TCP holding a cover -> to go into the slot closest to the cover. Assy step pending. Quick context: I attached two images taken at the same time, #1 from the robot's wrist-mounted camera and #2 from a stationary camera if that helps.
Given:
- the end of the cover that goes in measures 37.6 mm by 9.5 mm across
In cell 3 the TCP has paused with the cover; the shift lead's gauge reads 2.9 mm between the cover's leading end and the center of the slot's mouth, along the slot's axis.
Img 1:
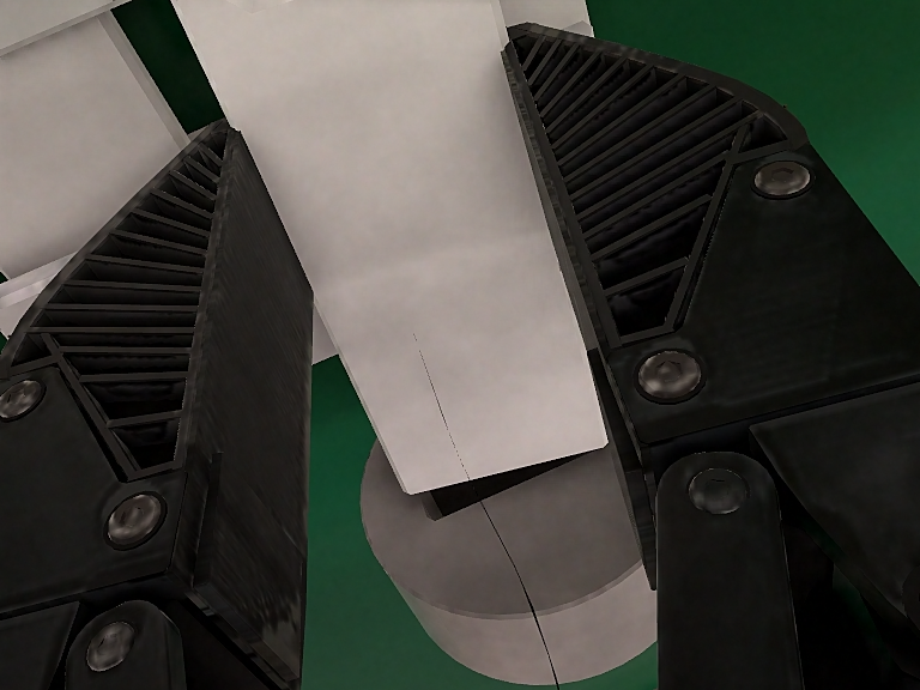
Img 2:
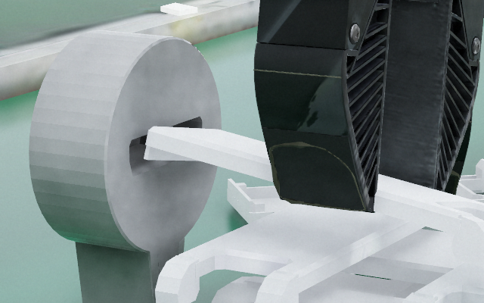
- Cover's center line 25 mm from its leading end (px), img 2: (253, 164)
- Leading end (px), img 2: (179, 143)
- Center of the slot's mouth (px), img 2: (167, 145)
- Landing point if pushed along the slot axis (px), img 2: (171, 142)
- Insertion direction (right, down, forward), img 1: [0.28, 0.68, 0.68]
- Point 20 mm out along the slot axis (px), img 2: (227, 153)
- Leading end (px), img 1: (504, 456)
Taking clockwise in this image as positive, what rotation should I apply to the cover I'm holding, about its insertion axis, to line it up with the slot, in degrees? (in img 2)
-12°
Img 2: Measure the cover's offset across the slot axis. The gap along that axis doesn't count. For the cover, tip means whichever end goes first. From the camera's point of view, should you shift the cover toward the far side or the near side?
The near side
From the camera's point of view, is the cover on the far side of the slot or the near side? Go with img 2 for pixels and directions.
The far side
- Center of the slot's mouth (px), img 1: (518, 458)
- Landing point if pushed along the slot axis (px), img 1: (508, 466)
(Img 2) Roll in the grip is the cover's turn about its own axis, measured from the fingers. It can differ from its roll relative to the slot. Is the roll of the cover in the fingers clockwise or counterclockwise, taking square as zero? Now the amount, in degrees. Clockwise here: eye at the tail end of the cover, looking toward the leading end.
1 degree clockwise
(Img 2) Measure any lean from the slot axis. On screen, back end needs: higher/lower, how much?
Higher, 7°
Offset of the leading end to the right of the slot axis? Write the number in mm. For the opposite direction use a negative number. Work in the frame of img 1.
-2.2
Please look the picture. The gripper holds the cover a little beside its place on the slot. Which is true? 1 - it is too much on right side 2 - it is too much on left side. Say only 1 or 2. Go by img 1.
2
